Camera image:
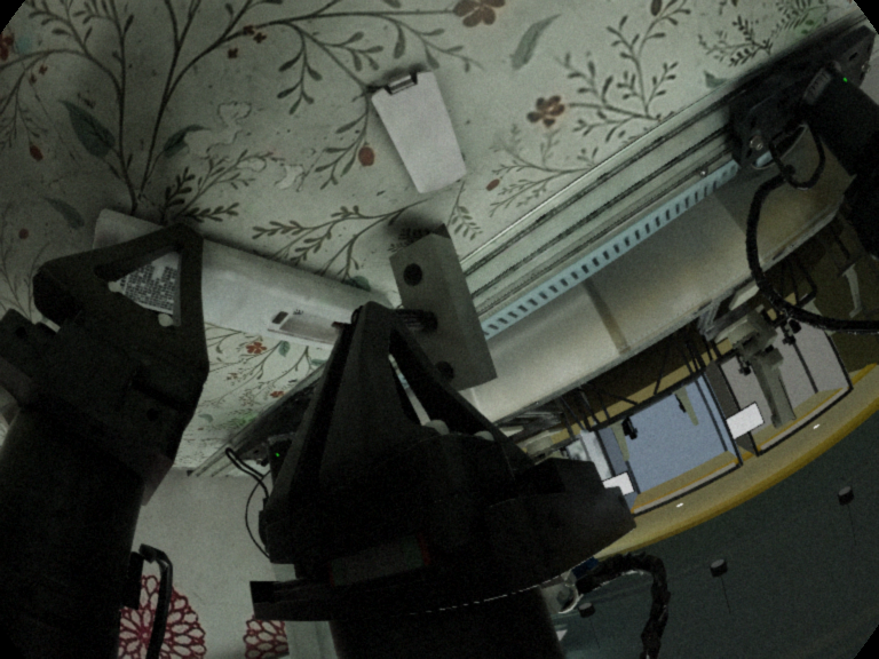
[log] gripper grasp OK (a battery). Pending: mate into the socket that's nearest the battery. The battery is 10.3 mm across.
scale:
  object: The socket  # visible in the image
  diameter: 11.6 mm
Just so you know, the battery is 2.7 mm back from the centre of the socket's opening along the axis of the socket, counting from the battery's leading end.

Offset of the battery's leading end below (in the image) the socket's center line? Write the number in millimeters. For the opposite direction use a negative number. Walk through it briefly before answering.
Leading end at [418, 319], socket at [427, 322]
Gap along the axis ≈ 2.7 mm
Pushed straight in, it lands at [421, 319]
Its miss has a component of 4.0 px up in the image
Scale that way ≈ 2.07 px/mm
Offset = 4.0 / 2.07 = 1.9 mm
Final answer: -1.9

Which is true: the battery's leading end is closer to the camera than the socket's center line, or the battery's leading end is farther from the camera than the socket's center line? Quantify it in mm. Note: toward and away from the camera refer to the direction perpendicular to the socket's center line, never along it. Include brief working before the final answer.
Leading end at [418, 319], socket at [427, 322]
Gap along the axis ≈ 2.7 mm
Pushed straight in, it lands at [421, 319]
Its miss has a component of 5.5 px farther from the camera
Scale that way ≈ 1.72 px/mm
Offset = 5.5 / 1.72 = 3.2 mm
Final answer: 3.2 mm farther

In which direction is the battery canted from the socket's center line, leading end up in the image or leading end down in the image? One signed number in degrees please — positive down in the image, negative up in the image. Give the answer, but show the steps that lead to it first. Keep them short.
Leading end at [418, 319]
10 mm back along its center line: [407, 319]
If it were straight, that would be at [406, 319]
The difference has a component of 0.2 px up in the image
At about 2.19 px/mm, that's 0.2 / 2.19 = 0.1 mm
Its rear end leans asin(0.1 / 10) = 1° that way, so its leading end points down in the image
Final answer: 1
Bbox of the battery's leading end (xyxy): [409, 308, 427, 329]
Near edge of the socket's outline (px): [437, 322]
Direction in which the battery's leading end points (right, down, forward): [0.47, -0.04, 0.88]
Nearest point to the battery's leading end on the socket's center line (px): [424, 323]
